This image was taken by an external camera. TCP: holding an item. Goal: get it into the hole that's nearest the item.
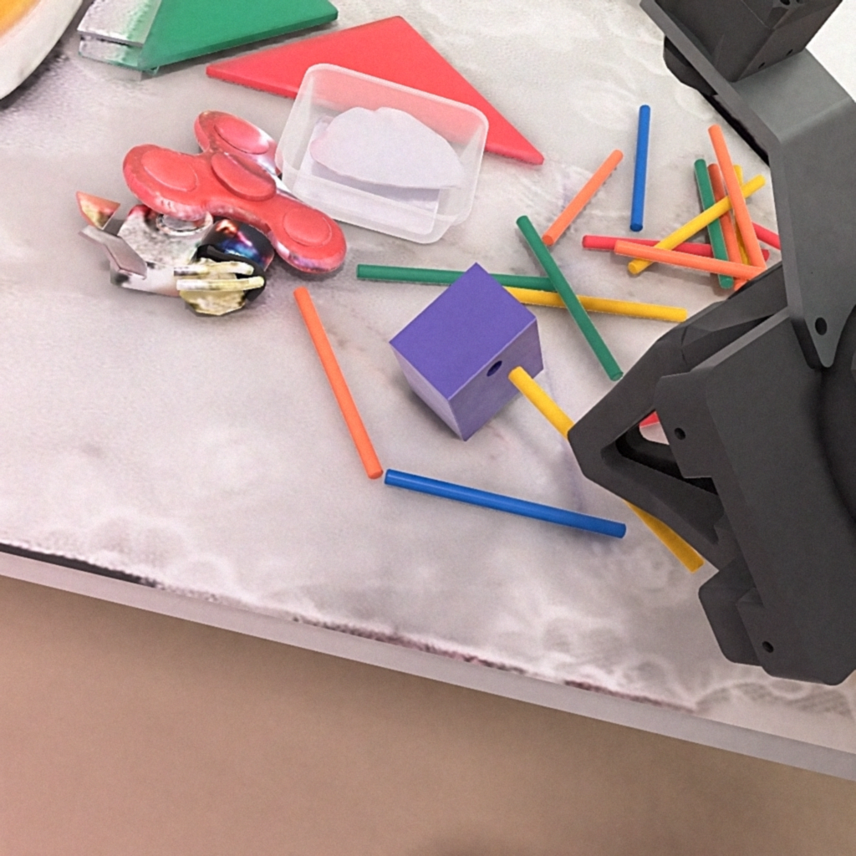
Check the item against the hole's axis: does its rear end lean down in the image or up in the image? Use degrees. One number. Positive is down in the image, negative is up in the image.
3

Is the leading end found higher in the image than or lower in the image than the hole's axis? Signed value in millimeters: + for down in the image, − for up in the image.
-3.2

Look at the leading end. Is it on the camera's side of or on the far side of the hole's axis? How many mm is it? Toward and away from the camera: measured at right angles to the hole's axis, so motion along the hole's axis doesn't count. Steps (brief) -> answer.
Leading end at [513, 371], hole at [494, 368]
Gap along the axis ≈ 4.5 mm
Pushed straight in, it lands at [502, 361]
Its miss has a component of 1.0 px away from the camera
Scale that way ≈ 1.08 px/mm
Offset = 1.0 / 1.08 = 0.9 mm
Answer: 0.9 mm to the far side

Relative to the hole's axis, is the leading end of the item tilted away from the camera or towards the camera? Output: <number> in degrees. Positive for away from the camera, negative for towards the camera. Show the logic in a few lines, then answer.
Leading end at [513, 371]
50 mm back along its center line: [634, 499]
If it were straight, that would be at [640, 492]
The difference has a component of 1.2 px away from the camera
At about 0.54 px/mm, that's 1.2 / 0.54 = 2.2 mm
Its rear end leans asin(2.2 / 50) = 3° that way, so its leading end points towards the camera
Answer: -3
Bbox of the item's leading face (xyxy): [507, 365, 519, 377]
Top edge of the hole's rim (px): [501, 360]
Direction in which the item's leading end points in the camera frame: [-0.64, -0.72, 0.27]
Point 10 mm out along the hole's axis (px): [518, 391]
